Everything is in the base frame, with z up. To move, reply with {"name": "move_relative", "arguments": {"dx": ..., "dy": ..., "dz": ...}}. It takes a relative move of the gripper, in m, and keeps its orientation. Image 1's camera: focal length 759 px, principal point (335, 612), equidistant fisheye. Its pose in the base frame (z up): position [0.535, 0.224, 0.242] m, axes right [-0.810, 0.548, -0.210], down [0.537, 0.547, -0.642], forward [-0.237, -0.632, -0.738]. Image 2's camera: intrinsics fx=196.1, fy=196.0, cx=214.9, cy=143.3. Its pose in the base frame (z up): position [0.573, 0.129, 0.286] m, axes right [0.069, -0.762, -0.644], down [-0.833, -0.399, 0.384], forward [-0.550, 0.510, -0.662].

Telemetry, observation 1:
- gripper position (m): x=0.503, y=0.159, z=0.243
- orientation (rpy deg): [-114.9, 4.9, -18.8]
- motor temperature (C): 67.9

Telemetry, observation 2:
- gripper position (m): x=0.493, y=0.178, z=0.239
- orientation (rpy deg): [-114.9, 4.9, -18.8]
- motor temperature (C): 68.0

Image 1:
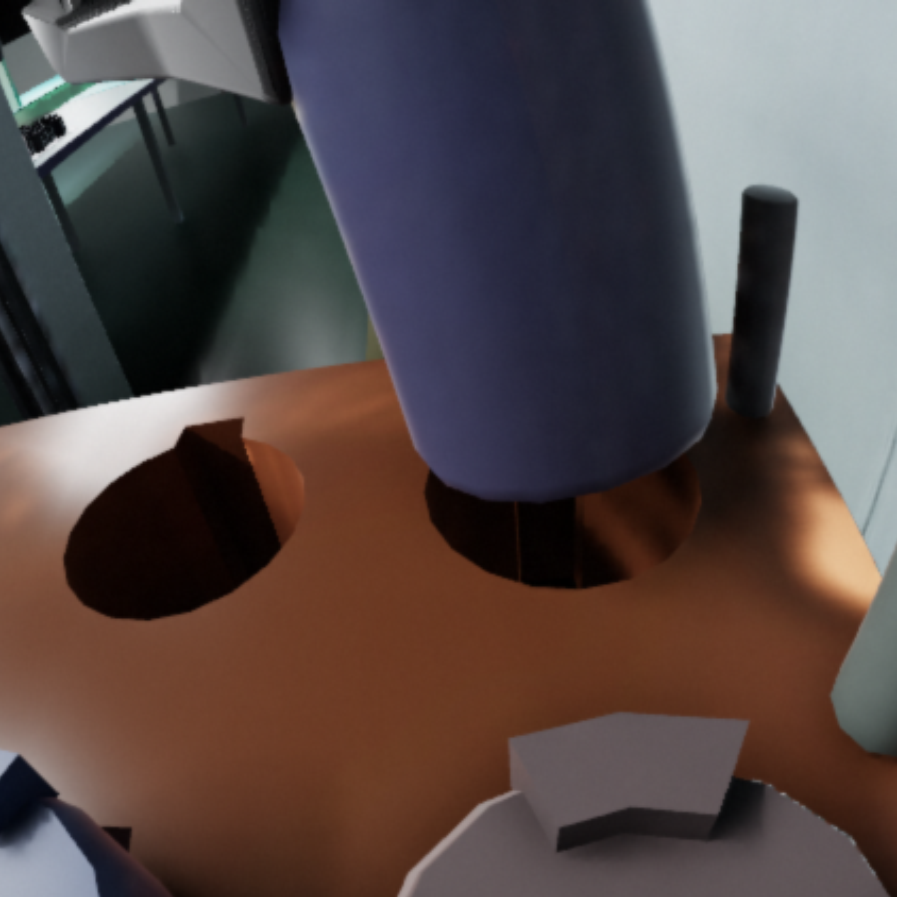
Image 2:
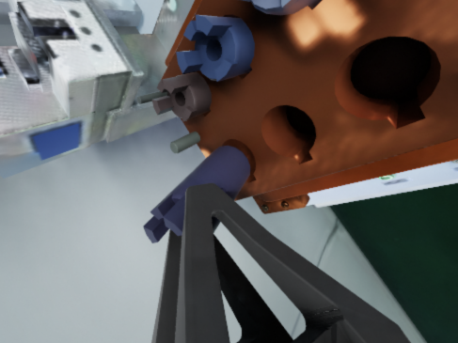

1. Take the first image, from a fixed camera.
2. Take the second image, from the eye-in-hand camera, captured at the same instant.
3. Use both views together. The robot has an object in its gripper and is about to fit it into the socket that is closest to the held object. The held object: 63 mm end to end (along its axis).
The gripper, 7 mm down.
{"name": "move_relative", "arguments": {"dx": 0.000, "dy": 0.000, "dz": -0.007}}
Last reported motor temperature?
68.0 C
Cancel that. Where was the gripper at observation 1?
x=0.503, y=0.159, z=0.243
